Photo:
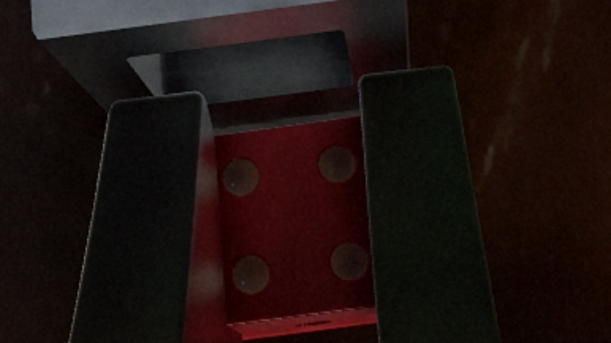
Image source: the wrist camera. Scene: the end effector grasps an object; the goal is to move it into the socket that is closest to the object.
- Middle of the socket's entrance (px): (247, 72)
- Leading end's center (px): (292, 144)
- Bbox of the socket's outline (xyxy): [124, 29, 354, 110]
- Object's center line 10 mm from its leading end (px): (306, 264)
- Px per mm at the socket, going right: 13.0
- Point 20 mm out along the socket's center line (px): (274, 334)
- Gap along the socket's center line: 3.9 mm
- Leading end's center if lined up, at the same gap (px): (252, 121)
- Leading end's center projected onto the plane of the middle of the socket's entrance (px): (287, 98)
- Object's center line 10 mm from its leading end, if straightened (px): (306, 264)
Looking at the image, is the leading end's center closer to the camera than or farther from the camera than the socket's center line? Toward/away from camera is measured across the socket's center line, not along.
Farther
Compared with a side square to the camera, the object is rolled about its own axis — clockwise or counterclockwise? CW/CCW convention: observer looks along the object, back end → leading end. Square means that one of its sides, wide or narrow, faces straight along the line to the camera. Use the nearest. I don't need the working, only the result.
Counterclockwise
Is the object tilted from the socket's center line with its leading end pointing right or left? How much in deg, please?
0°
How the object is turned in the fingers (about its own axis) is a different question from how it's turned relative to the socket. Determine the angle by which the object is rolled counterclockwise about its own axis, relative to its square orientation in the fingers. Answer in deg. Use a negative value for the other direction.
0
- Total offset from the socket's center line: 9.7 mm
